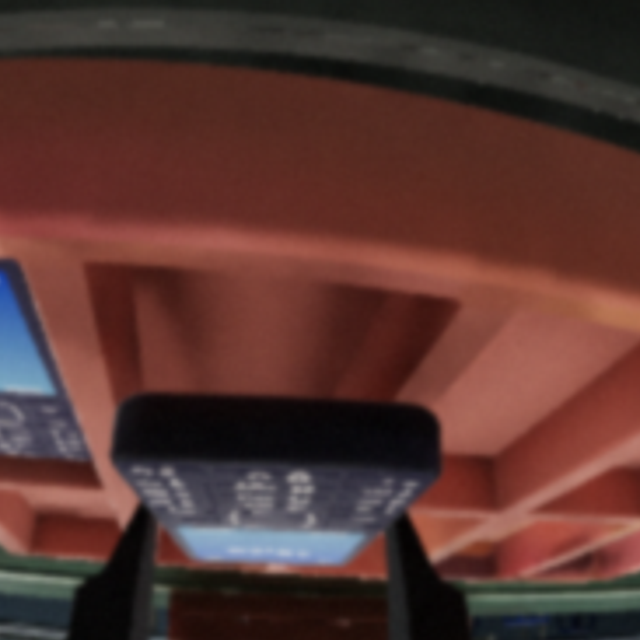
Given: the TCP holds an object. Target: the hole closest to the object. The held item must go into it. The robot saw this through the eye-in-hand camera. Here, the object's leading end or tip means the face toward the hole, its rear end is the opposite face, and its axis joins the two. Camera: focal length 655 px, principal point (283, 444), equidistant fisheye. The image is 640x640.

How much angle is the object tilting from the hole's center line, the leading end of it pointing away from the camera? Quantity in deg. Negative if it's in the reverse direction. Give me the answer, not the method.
-3
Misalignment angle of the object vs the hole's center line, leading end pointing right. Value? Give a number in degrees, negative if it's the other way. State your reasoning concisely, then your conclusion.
Leading end at (272, 483)
10 mm back along its center line: (271, 521)
If it were straight, that would be at (271, 521)
The difference has a component of 0.1 px left
At about 3.97 px/mm, that's 0.1 / 3.97 = 0.0 mm
Its rear end leans asin(0.0 / 10) = 0° that way
Final answer: 0
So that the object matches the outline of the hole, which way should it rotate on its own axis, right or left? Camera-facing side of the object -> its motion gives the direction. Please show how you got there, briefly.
Across its leading end, its midline runs from (174, 479) to (371, 487)
Matched to the hole, that would run from (173, 476) to (369, 489)
So it's rolled about 6° left
Final answer: Right
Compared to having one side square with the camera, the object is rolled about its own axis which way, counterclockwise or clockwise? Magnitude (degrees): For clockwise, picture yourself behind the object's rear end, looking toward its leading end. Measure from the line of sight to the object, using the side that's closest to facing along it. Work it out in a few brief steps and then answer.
Across its leading end, its midline runs from (174, 479) to (371, 487)
Square to the camera, that would run from (174, 479) to (371, 486)
So it's rolled about 0°
Final answer: 0°
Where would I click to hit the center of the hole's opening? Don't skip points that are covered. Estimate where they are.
(242, 428)
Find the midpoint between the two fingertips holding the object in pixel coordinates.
(272, 485)
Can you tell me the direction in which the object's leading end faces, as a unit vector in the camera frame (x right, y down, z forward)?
[0.03, -0.95, 0.30]
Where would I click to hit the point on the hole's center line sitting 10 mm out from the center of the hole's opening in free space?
(240, 465)
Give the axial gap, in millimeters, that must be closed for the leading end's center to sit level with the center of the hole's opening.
13.7 mm
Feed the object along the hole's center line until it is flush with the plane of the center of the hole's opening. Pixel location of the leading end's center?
(274, 433)
